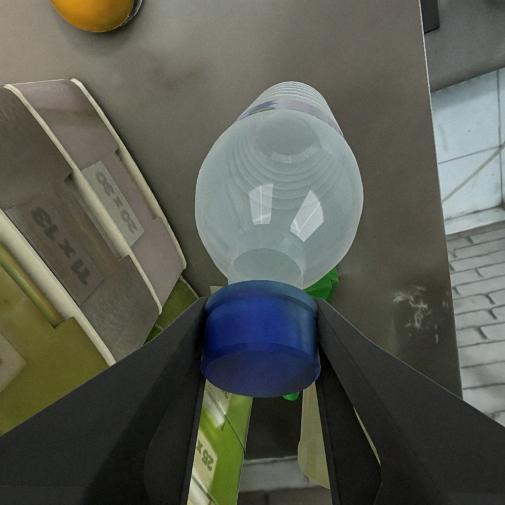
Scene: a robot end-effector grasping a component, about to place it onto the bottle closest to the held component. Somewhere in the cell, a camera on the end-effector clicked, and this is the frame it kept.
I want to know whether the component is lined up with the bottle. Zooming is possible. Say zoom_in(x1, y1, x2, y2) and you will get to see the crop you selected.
zoom_in(140, 220, 360, 440)
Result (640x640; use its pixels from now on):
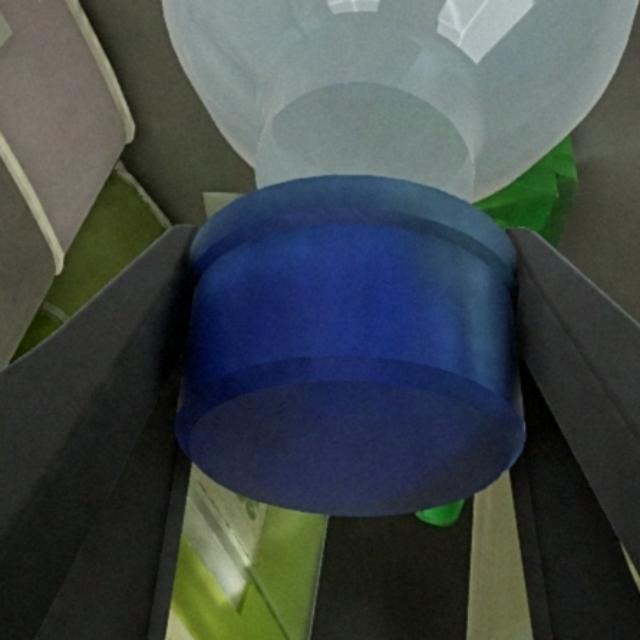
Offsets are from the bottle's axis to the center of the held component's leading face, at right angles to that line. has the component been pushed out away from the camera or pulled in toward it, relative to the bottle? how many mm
pushed out away from the camera, 3.5 mm
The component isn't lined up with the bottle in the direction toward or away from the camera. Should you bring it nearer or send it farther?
Nearer
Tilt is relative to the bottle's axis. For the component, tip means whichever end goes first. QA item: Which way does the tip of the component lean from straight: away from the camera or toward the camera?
The tip leans 16.9° toward the camera.
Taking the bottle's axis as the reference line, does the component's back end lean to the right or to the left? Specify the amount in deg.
Right, 6.4°
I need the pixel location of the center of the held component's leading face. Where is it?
(352, 276)
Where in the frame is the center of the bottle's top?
(363, 178)
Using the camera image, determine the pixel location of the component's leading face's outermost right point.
(514, 286)
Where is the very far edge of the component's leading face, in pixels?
(334, 355)
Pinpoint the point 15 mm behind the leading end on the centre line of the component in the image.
(349, 406)
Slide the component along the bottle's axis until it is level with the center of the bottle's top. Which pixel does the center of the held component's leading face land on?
(363, 203)
